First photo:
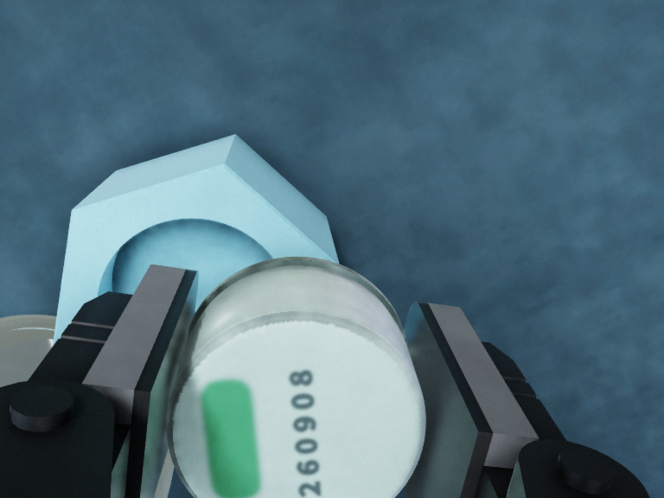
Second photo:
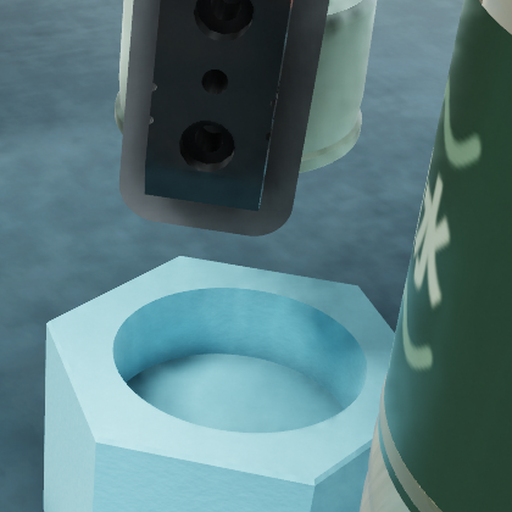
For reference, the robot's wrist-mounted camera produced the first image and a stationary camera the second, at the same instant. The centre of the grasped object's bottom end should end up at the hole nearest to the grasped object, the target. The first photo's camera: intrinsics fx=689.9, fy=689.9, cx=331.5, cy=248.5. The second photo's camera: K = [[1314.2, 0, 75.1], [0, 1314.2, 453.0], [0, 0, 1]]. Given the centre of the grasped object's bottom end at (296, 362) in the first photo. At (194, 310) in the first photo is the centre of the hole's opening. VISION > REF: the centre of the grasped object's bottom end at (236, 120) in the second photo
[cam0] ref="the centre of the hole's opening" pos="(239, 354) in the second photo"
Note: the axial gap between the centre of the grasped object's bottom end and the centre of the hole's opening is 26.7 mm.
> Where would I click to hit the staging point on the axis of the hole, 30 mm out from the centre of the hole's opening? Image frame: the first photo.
(172, 390)
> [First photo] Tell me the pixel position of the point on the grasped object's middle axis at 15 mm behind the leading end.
(297, 413)
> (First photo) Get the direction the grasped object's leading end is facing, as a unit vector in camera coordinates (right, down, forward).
[-0.06, -0.29, 0.95]
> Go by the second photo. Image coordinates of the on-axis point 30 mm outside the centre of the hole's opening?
(264, 158)
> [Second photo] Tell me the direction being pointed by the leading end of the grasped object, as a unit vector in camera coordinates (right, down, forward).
[-0.02, 0.77, 0.64]
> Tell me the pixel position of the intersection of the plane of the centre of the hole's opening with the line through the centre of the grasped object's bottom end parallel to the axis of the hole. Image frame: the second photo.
(218, 286)
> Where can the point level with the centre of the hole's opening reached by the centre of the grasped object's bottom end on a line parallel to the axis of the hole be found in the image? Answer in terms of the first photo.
(292, 296)
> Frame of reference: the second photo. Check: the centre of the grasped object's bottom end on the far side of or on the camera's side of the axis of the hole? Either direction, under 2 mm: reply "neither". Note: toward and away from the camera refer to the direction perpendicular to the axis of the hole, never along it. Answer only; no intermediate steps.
far side
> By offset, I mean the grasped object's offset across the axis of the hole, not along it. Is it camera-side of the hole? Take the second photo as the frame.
No.
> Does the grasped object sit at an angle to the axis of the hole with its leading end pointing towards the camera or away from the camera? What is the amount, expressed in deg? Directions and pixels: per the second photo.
1.1° away
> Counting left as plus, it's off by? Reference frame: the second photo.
4.2 mm
